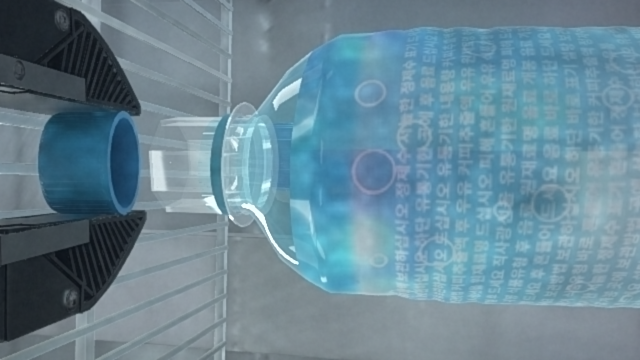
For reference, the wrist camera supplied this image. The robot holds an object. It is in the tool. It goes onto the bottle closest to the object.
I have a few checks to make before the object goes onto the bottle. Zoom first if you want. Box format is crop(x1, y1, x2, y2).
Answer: crop(40, 60, 280, 300)
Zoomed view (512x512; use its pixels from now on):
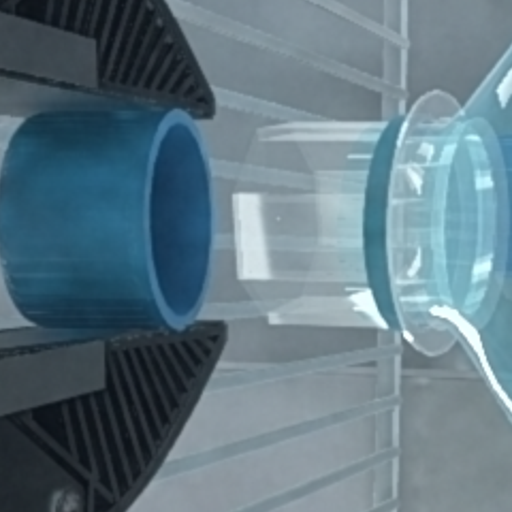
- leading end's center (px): (183, 220)
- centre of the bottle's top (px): (280, 221)
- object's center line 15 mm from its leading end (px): (77, 220)
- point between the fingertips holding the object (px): (140, 220)
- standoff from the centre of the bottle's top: 22.7 mm
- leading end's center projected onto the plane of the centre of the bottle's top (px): (332, 222)
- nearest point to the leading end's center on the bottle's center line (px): (118, 218)

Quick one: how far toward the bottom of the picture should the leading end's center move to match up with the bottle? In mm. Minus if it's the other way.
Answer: 0.0

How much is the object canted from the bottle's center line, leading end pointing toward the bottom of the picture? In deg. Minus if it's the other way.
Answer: -1.4

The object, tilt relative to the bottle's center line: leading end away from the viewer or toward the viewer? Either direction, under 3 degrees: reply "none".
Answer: away

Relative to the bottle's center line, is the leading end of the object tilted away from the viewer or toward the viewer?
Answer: away

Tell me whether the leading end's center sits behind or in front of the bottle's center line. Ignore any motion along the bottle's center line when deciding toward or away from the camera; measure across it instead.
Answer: behind
